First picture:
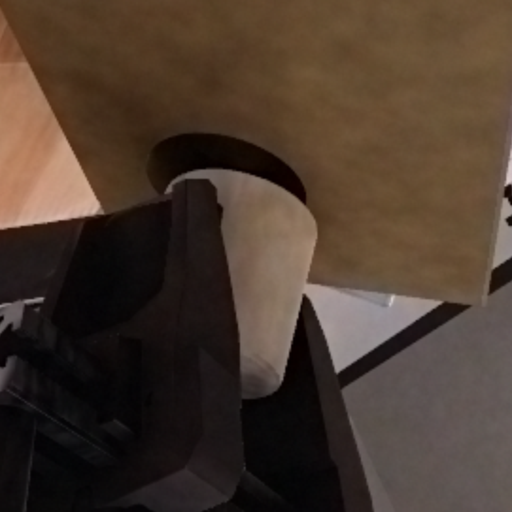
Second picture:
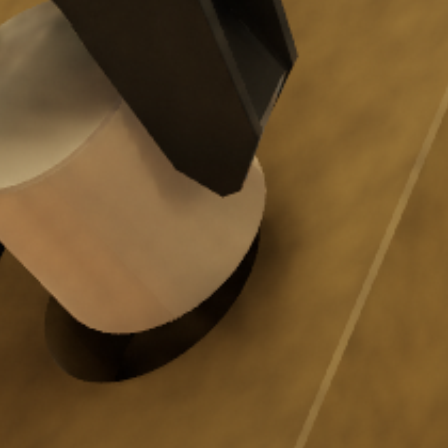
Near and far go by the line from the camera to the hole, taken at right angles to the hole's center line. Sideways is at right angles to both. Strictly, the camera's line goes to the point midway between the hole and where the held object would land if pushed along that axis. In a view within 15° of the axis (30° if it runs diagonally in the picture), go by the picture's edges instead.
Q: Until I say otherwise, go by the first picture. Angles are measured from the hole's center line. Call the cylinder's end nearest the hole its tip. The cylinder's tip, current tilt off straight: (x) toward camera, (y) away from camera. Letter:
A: x
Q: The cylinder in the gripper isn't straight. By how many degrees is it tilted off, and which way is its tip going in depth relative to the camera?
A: 2.0°, tip toward the camera
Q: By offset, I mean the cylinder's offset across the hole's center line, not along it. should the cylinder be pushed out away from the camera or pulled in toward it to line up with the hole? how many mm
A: pulled in toward the camera, 1.8 mm
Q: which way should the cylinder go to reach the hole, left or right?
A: left
